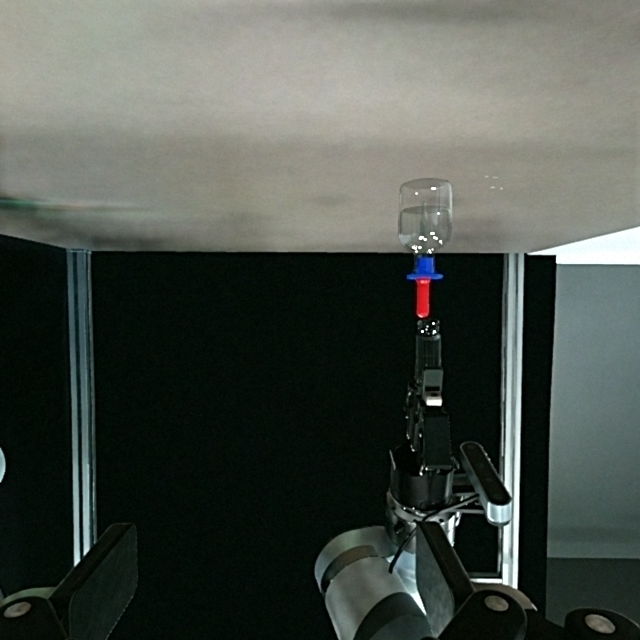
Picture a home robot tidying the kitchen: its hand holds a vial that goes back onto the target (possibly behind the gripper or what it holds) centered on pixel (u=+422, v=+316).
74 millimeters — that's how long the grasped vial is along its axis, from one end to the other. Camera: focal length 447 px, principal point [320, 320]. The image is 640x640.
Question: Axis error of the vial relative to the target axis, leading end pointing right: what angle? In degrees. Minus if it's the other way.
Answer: -1

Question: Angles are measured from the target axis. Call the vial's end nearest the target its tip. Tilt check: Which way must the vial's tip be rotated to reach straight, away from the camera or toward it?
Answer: The tip must be rotated 17° away from the camera.

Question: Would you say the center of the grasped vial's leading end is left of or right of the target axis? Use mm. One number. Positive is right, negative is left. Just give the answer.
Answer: 6.1

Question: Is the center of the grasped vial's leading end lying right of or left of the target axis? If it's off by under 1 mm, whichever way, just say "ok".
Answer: right

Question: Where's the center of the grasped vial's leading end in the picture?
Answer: [428, 321]

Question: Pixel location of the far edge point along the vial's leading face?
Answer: [428, 318]

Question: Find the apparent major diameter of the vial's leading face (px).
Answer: 22 px

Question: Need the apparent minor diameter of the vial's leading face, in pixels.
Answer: 7 px

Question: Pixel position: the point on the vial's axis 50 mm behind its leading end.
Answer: [428, 362]

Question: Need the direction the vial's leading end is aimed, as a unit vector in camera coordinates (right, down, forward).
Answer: [-0.08, -0.95, -0.31]

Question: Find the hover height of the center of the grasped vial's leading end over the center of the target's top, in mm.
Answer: 4.7 mm

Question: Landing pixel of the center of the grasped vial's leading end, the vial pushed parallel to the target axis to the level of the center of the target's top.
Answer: [428, 317]

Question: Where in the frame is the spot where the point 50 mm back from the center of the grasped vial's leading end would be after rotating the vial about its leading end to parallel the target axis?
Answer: [427, 366]
